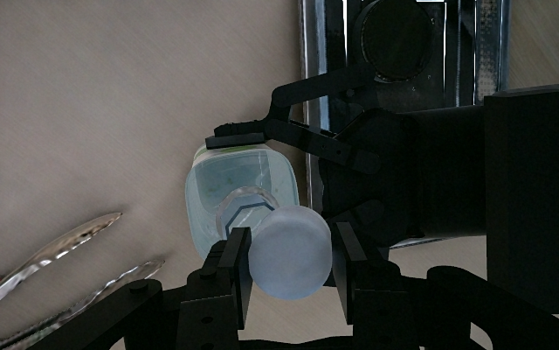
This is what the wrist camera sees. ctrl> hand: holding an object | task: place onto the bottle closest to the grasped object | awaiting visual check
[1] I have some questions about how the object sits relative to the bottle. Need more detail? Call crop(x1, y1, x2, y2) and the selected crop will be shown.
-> crop(160, 120, 390, 350)
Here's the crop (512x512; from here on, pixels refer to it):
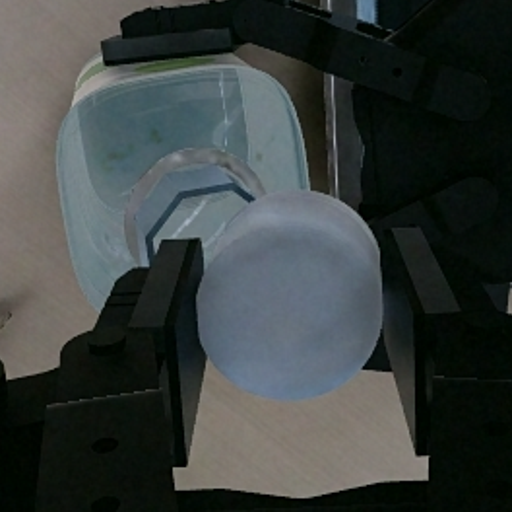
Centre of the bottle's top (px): [215, 251]
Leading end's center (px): [296, 271]
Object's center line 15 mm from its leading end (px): [298, 303]
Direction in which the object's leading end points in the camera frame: [0.01, -0.21, 0.98]
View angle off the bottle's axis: 21.4°
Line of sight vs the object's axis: 21.5°
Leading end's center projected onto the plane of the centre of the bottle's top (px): [283, 257]
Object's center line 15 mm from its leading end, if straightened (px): [322, 299]
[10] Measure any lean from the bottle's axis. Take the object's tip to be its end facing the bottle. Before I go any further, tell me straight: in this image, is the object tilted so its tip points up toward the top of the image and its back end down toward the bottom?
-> Yes
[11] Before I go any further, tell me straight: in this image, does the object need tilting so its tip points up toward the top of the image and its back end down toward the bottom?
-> No
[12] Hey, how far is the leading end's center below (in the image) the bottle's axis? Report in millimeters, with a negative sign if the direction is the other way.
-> 2
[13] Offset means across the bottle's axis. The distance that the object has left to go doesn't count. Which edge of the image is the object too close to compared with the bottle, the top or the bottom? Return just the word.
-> bottom
